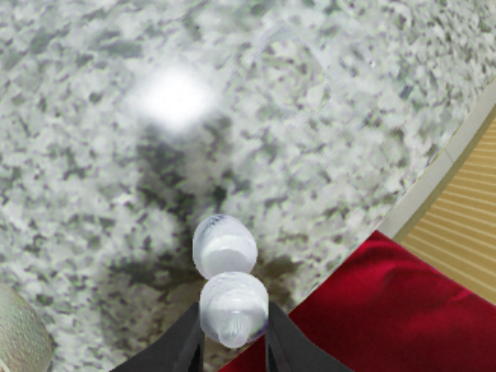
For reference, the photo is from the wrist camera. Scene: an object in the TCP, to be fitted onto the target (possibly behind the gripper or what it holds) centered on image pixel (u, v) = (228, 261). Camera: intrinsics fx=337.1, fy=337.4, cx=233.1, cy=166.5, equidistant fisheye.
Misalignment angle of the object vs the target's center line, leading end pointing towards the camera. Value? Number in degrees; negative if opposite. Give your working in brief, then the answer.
Leading end at x=234, y=297
20 mm back along its center line: x=233, y=338
If it were straight, that would be at x=244, y=328
The difference has a component of 6.7 px away from the camera
At about 2.71 px/mm, that's 6.7 / 2.71 = 2.5 mm
Its tail end leans asin(2.5 / 20) = 7° that way, so its leading end points towards the camera
=> 7
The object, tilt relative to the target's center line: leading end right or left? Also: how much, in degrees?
Right, 12°
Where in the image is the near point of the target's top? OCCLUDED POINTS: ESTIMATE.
x=222, y=243
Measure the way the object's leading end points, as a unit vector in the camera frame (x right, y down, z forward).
[0.02, -0.28, 0.96]
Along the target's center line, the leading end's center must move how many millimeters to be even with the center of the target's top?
32.4 mm
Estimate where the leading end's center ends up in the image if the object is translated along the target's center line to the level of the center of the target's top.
x=222, y=262
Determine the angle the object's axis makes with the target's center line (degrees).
14°
